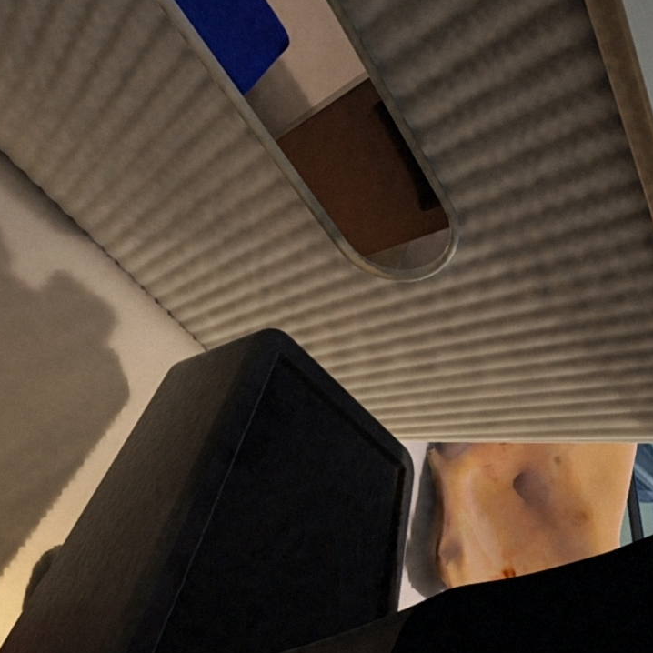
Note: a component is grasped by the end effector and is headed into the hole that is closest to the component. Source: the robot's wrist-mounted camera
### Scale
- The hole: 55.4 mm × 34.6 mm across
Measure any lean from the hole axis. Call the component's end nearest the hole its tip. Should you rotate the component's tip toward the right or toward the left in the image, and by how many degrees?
Toward the right, 7°
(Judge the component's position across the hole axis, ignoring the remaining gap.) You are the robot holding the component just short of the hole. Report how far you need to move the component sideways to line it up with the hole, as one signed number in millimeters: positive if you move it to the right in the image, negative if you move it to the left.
-0.8 mm
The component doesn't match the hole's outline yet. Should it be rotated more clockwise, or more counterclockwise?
It should be rotated more clockwise.
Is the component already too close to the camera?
Yes
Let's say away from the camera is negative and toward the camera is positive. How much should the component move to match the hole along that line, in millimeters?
-6.7 mm
